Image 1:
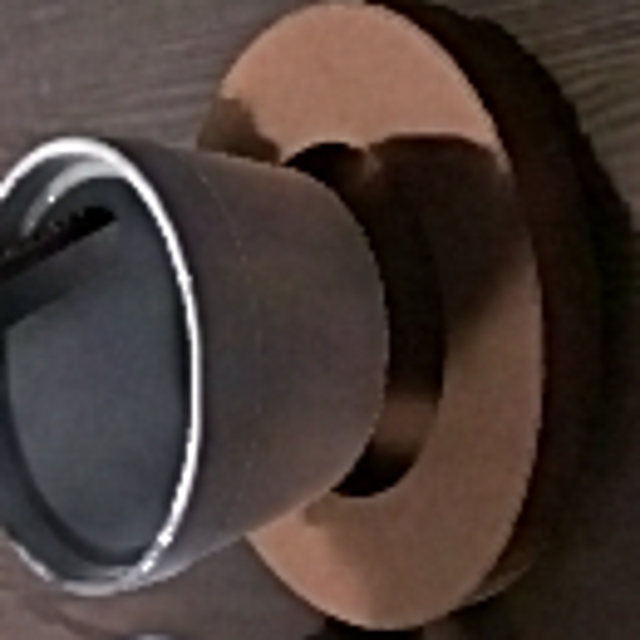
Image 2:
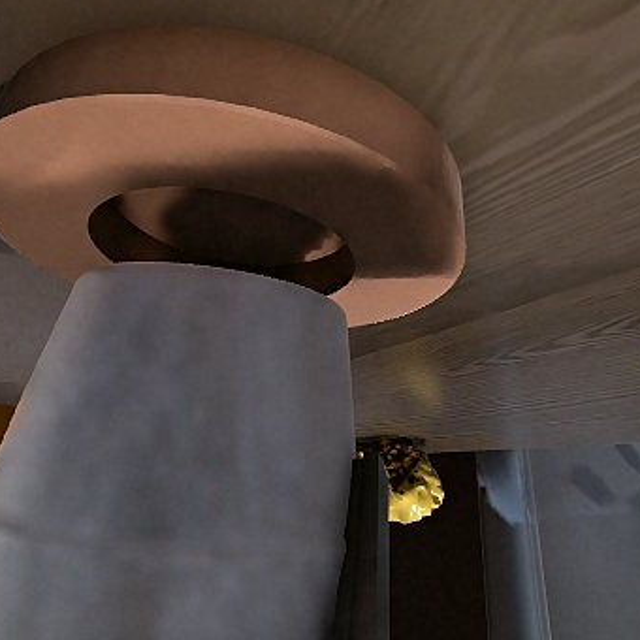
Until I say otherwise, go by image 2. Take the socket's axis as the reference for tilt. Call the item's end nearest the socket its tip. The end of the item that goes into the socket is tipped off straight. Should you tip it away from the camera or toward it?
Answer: away

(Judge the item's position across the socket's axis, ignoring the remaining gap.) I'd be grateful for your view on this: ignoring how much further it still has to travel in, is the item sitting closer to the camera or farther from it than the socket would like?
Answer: closer

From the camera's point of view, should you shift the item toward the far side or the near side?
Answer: The far side
